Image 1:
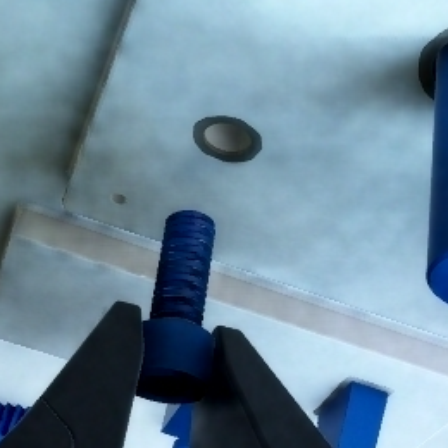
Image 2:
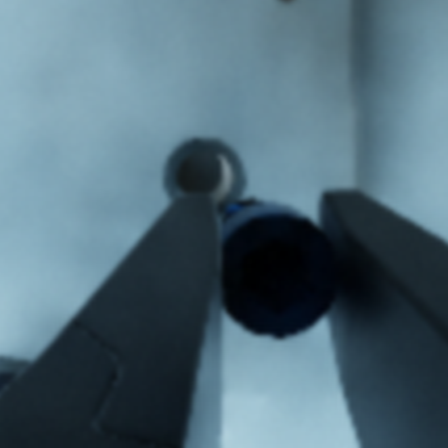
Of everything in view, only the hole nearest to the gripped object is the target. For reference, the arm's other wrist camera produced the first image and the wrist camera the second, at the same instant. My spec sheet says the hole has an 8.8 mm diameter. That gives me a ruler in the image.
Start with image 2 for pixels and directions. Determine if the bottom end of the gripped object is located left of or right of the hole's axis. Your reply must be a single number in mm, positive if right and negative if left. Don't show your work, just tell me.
3
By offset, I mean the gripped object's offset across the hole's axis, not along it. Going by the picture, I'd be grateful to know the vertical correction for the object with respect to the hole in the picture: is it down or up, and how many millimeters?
Up, 3 mm
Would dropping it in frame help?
No
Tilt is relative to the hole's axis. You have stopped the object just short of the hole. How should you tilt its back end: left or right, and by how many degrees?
Right, 5°
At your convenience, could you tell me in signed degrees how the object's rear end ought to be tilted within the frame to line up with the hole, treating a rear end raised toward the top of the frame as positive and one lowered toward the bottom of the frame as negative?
-2°
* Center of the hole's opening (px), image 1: [227, 139]
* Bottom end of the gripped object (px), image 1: [191, 224]
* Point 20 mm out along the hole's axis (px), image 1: [206, 228]
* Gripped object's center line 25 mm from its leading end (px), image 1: [168, 366]
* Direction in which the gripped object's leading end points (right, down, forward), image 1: [0.09, -0.77, 0.63]
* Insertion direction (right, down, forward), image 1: [0.15, -0.73, 0.67]
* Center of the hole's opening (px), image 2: [204, 178]
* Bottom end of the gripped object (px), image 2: [251, 229]
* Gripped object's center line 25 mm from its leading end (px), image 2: [273, 269]
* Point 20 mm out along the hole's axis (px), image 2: [223, 200]
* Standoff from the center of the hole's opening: 23 mm
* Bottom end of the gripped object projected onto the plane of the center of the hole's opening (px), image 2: [226, 200]
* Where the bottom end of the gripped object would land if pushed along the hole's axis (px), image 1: [216, 122]
